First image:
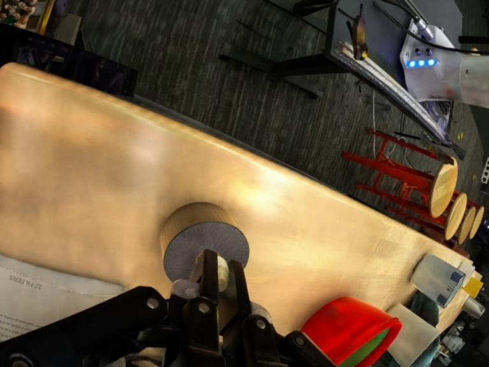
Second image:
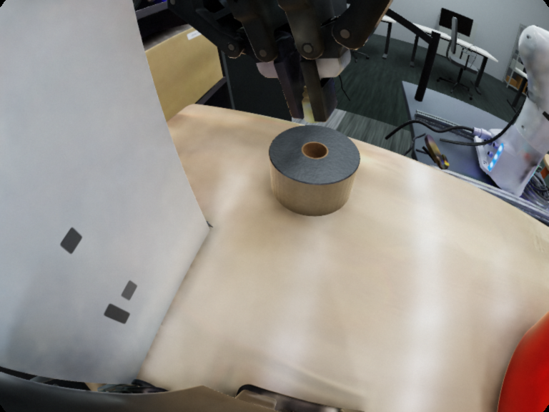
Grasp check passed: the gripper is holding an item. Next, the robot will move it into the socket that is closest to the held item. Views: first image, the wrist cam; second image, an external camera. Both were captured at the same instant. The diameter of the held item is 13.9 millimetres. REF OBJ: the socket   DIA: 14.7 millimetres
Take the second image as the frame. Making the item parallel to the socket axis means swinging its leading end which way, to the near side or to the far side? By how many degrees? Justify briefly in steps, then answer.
Leading end at (315, 118)
10 mm back along its center line: (313, 103)
If it were straight, that would be at (316, 104)
The difference has a component of 1.1 px to the far side
At about 0.79 px/mm, that's 1.1 / 0.79 = 1.4 mm
Its back end leans asin(1.4 / 10) = 8° that way, so its leading end points to the near side
Answer: 8° to the far side

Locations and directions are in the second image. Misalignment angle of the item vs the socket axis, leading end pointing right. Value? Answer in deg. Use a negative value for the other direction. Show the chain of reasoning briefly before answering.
Leading end at (315, 118)
10 mm back along its center line: (313, 103)
If it were straight, that would be at (316, 104)
The difference has a component of 3.0 px left
At about 1.75 px/mm, that's 3.0 / 1.75 = 1.7 mm
Its back end leans asin(1.7 / 10) = 10° that way, so its leading end points right
Answer: +10

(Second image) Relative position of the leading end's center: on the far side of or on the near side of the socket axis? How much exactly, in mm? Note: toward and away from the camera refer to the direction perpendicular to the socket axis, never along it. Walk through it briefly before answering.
The second image: leading end at (315, 118), socket at (315, 150)
The first image: leading end at (214, 265), socket at (208, 261)
Let g be the gap along the axis, d the offset away from the second image's camera, and s the offset to the right in the second image
s ≈ -1.4 mm
In the second image it looks 18.8 mm out along the axis: 0.78 g + 0.63 d = 18.8
In the first image it looks 3.6 mm out along the axis: 0.63 g - 0.72 d + 0.3 s = 3.6
Solving: g = 16.8 mm, d = 9.1 mm
Answer: 9.1 mm to the far side

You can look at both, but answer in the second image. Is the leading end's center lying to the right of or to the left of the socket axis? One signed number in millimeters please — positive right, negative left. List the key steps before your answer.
Leading end at (315, 118), socket at (315, 150)
Gap along the axis ≈ 16.9 mm
Pushed straight in, it lands at (313, 140)
Its miss has a component of 2.2 px left
Scale that way ≈ 1.59 px/mm
Offset = 2.2 / 1.59 = 1.4 mm
Answer: -1.4
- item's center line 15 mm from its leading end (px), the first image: (217, 279)
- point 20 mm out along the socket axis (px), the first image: (216, 280)
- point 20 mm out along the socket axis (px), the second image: (317, 122)
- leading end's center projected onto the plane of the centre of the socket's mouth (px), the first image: (207, 249)

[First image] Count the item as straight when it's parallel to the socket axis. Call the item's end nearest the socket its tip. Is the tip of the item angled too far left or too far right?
Too far right
